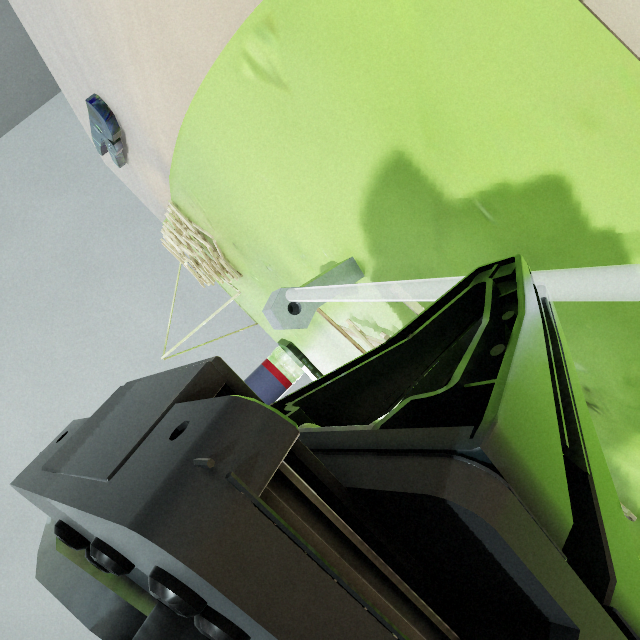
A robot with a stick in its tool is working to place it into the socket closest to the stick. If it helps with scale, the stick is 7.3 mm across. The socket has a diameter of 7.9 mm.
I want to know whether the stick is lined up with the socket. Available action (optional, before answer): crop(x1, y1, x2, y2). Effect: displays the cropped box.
crop(230, 250, 330, 350)
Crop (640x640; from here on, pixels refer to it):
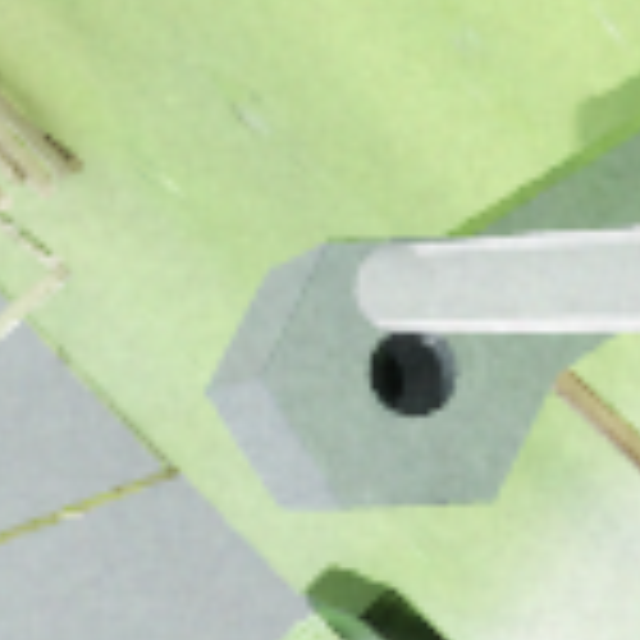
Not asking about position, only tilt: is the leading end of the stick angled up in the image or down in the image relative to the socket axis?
Up
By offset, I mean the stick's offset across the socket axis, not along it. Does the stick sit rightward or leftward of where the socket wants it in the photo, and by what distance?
Leftward, 2.3 mm
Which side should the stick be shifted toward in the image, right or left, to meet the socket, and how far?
Right, 2.3 mm
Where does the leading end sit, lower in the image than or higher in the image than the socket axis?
Higher
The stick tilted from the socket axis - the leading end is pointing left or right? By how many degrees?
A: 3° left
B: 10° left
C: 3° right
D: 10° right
B
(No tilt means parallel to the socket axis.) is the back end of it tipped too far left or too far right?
right
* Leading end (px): [396, 287]
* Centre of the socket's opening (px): [413, 371]
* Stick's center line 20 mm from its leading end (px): [485, 284]
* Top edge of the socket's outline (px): [413, 325]
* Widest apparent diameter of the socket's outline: 92 px
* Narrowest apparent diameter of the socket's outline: 89 px
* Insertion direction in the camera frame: [-0.24, 0.02, 0.97]
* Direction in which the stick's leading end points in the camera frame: [-0.41, -0.03, 0.91]
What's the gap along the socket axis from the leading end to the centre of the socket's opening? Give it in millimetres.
Hard to tell from nearly end-on: probably 0 to 21 mm. A side view would help.
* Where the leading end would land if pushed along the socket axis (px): [387, 290]
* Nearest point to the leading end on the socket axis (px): [422, 369]
